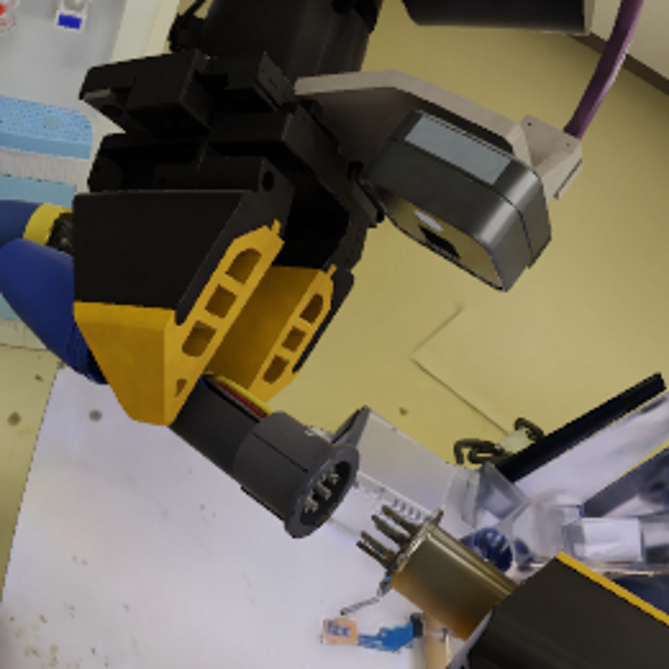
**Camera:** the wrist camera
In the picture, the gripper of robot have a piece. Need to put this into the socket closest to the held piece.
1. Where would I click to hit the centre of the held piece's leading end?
[370, 524]

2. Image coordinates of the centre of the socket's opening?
[326, 494]

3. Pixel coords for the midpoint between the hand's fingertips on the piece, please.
[541, 635]

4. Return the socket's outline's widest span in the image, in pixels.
78 px

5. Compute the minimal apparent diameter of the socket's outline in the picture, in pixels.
26 px

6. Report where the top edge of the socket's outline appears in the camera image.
[349, 462]

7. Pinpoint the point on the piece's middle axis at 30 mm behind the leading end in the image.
[460, 590]

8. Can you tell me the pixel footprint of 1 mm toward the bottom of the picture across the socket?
3.7

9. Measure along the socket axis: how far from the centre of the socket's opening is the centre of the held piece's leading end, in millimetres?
14.7 mm

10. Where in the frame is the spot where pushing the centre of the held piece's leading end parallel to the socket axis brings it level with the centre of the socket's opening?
[329, 494]

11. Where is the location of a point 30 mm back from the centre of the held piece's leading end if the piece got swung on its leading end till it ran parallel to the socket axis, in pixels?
[461, 588]

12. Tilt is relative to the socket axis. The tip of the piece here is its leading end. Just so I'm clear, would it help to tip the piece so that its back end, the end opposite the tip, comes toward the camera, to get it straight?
Yes

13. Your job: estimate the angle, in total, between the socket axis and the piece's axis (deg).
5°
